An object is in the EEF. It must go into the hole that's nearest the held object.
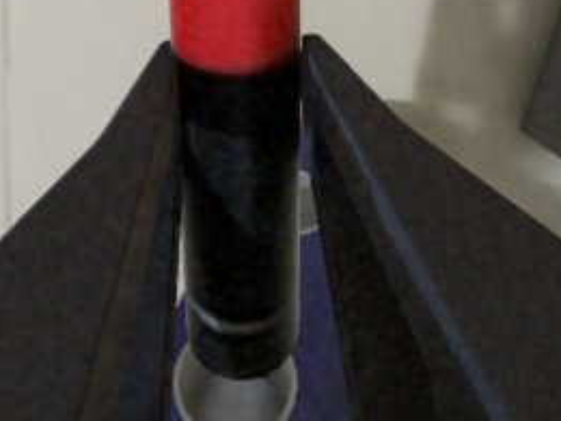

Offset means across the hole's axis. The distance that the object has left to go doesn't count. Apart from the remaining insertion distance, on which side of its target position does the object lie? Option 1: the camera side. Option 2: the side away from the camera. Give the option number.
1
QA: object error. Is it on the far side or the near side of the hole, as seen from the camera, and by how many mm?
Near side, 1.9 mm
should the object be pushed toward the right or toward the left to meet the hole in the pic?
toward the left
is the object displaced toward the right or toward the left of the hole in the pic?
toward the right
